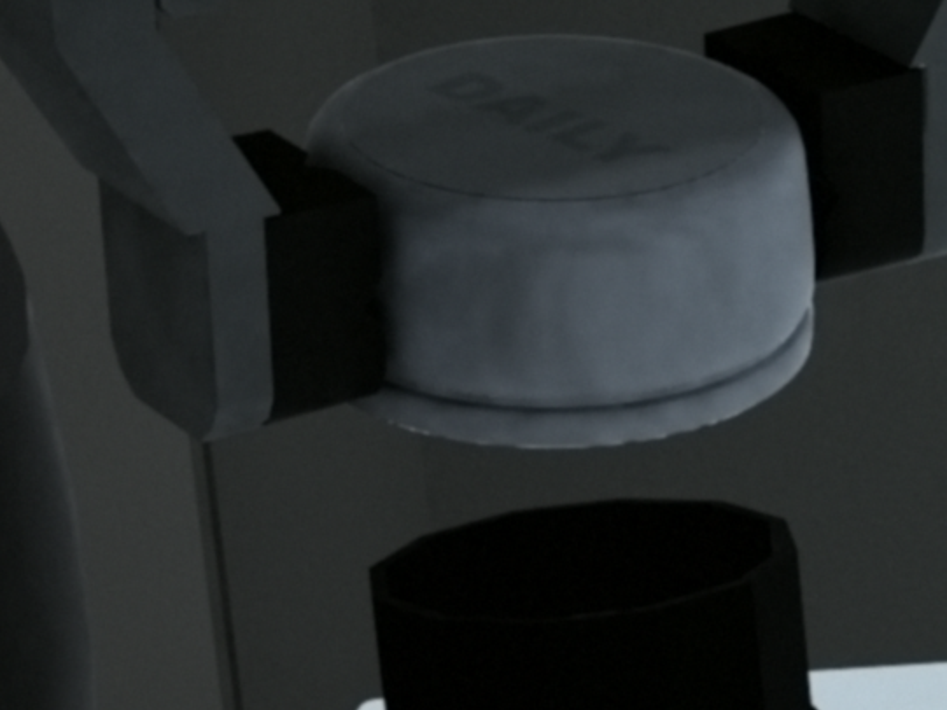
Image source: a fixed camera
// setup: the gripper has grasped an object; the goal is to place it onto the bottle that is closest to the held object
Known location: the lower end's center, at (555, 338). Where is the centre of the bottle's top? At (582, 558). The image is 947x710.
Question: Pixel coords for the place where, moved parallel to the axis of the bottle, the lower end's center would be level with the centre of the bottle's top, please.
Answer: (578, 559)
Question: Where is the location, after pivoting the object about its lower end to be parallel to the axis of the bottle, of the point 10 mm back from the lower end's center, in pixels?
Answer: (542, 214)
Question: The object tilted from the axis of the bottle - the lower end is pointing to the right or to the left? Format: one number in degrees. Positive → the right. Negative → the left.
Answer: -5
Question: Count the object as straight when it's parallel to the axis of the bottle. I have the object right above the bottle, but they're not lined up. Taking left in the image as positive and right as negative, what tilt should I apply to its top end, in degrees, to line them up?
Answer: 5°
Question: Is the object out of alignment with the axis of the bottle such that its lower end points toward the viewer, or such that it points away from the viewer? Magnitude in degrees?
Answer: 12° away
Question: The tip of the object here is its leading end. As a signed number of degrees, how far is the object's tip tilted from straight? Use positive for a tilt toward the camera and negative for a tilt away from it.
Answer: -12°
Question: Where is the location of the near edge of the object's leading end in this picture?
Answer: (562, 451)
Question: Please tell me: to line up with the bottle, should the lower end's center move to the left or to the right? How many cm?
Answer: 0.0 cm
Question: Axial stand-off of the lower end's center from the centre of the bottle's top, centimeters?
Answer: 1.8 cm
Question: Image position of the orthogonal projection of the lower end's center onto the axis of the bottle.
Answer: (558, 337)
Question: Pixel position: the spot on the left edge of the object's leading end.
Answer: (296, 344)
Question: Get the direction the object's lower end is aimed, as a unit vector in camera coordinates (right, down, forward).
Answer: [-0.03, 0.90, 0.43]
